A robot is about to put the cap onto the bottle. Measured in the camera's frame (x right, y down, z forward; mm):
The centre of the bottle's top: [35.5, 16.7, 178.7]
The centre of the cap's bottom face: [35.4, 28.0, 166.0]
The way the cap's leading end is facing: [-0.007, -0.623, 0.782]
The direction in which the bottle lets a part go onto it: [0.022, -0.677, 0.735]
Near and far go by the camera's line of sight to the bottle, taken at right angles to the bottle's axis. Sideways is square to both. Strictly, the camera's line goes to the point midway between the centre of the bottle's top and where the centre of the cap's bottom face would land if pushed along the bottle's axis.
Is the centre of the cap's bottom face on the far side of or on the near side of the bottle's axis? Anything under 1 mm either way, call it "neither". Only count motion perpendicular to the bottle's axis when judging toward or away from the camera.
neither
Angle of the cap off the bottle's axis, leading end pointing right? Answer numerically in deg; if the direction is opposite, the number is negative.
-2.6
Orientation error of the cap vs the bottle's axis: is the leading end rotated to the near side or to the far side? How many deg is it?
Far side, 3.6 degrees
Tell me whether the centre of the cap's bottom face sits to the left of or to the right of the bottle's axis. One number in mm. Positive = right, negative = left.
0
